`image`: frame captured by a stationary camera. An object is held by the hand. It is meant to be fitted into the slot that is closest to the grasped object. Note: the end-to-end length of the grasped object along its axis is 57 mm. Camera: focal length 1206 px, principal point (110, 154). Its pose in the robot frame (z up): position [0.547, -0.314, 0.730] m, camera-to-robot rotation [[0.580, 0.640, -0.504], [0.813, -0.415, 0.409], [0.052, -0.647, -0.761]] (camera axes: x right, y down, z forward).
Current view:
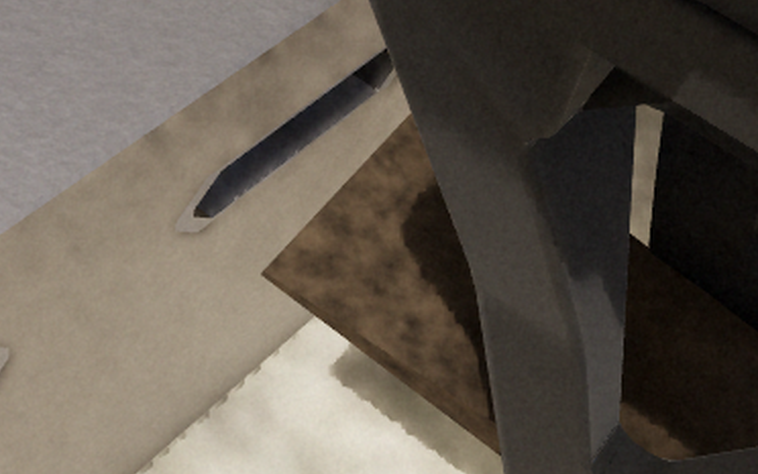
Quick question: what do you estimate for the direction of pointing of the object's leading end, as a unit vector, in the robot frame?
[-0.96, -0.23, 0.17]
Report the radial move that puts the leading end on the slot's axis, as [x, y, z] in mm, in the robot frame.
[-0.1, 0.4, 0.7]
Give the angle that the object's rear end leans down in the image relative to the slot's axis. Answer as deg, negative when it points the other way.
2
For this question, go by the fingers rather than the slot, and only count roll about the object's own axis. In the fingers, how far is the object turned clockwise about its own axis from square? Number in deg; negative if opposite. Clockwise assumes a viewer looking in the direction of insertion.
-5
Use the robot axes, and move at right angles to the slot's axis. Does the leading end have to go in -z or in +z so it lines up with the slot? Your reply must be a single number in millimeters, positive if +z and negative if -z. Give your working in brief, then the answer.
Move down in the image ≈ -0.7 mm, along [0.11, -0.77, -0.63]
Move away from the camera ≈ -0.3 mm, along [-0.09, 0.62, -0.78]
z: -0.7 × -0.63 + -0.3 × -0.78 = 0.7 mm
Final answer: 0.7
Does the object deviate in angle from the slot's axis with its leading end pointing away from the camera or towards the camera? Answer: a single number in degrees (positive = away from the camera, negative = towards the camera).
-11
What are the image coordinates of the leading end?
(352, 173)
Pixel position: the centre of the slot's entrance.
(304, 129)
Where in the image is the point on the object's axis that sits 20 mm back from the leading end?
(499, 290)
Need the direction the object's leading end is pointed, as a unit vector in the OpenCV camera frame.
[-0.74, -0.62, 0.26]
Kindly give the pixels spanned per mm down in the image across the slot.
8.8
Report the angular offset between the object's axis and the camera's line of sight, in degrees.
84
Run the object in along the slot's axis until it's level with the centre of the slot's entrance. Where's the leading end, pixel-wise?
(300, 134)
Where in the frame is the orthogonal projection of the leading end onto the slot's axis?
(356, 167)
